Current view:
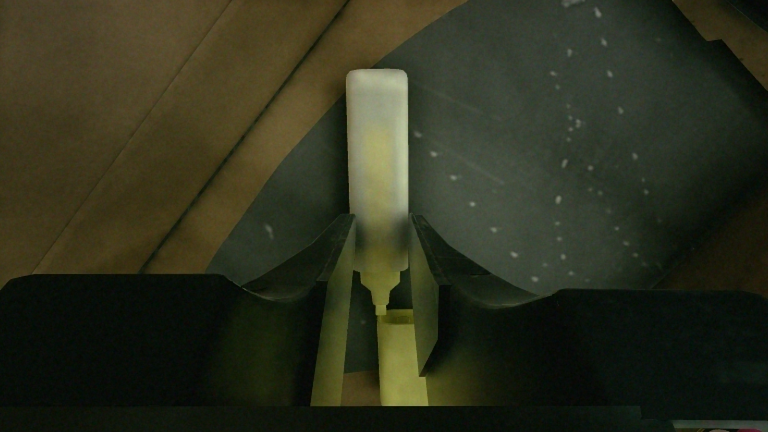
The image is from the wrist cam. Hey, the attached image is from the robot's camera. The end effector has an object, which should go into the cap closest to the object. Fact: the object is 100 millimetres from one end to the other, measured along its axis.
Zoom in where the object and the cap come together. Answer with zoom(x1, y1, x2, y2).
zoom(270, 220, 450, 400)
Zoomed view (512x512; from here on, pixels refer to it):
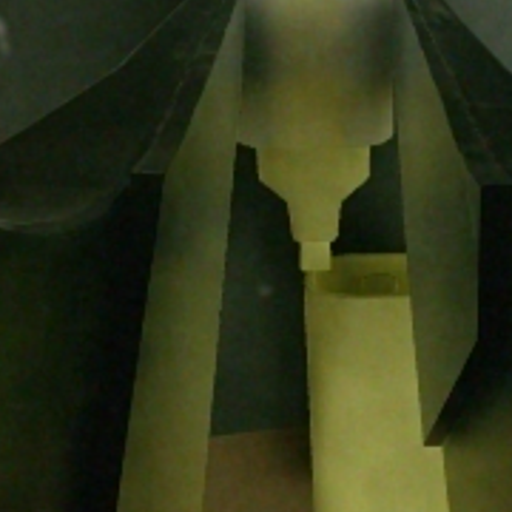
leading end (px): (315, 269)
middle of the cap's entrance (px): (380, 274)
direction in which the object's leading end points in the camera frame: [0.01, 0.97, 0.25]
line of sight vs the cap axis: 65°
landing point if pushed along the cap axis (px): (315, 282)
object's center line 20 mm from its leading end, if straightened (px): (311, 144)
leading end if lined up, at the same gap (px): (379, 261)
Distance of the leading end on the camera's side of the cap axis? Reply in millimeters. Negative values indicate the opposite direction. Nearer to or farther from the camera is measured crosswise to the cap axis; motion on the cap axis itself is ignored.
+2.3
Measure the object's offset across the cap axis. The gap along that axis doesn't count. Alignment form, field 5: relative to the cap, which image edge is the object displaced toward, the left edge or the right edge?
Left edge
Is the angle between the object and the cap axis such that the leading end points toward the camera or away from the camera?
away
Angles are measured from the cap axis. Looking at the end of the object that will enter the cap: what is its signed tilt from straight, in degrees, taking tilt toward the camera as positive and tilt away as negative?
-4°
